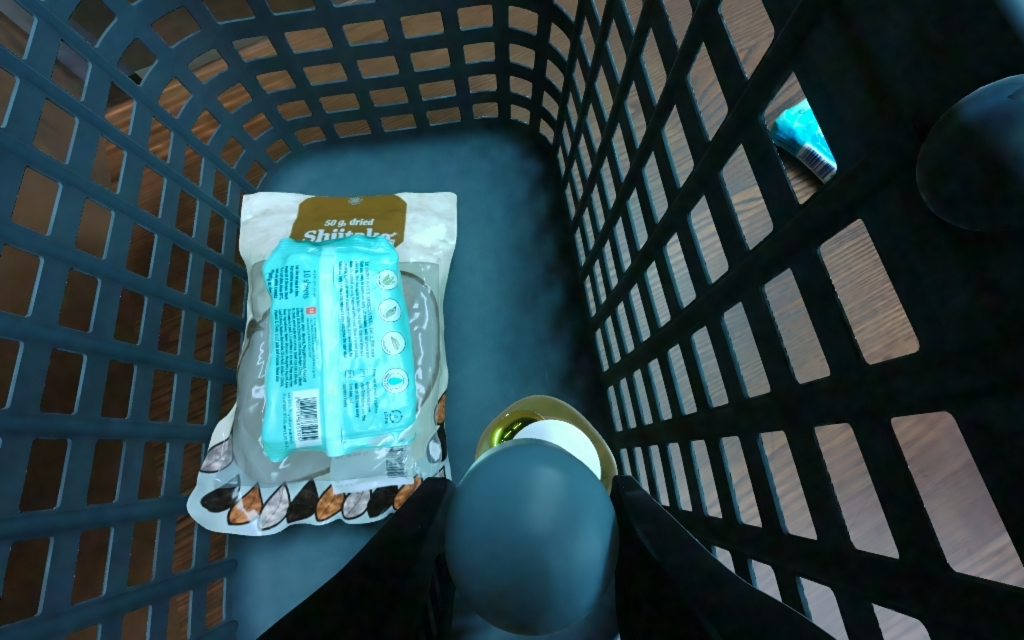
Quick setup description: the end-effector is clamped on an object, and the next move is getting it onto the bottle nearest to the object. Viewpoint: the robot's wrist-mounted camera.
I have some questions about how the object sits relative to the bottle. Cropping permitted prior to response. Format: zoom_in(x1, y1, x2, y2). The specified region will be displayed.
zoom_in(320, 310, 650, 640)
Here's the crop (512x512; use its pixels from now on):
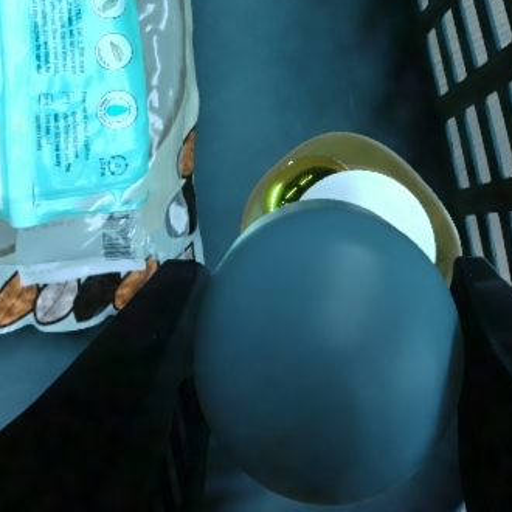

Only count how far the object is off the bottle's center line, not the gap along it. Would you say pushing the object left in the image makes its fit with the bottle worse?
Yes

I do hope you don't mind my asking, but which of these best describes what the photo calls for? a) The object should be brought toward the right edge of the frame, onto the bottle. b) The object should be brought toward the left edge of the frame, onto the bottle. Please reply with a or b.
a

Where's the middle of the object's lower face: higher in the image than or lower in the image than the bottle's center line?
lower

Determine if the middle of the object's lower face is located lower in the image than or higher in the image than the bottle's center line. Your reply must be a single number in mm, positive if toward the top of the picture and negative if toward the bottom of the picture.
-9.2

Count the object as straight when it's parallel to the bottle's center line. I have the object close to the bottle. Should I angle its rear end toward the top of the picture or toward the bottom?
Top

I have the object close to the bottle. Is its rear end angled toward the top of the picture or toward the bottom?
Bottom

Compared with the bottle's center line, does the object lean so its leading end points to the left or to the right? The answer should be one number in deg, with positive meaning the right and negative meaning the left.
-2
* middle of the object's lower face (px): (322, 315)
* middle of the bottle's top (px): (358, 247)
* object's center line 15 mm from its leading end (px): (326, 339)
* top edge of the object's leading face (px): (321, 198)
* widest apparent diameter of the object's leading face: 244 px
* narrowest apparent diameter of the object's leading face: 225 px
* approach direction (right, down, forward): [0.04, 0.31, 0.95]
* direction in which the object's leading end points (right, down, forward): [0.00, 0.23, 0.97]

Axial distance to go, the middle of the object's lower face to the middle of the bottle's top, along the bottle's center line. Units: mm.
Unclear when looking along the axis: roughly 12 to 26 mm. A look from the side would help.
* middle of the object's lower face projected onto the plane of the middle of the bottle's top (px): (323, 302)
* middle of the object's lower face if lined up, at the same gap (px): (364, 250)
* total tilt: 5 degrees
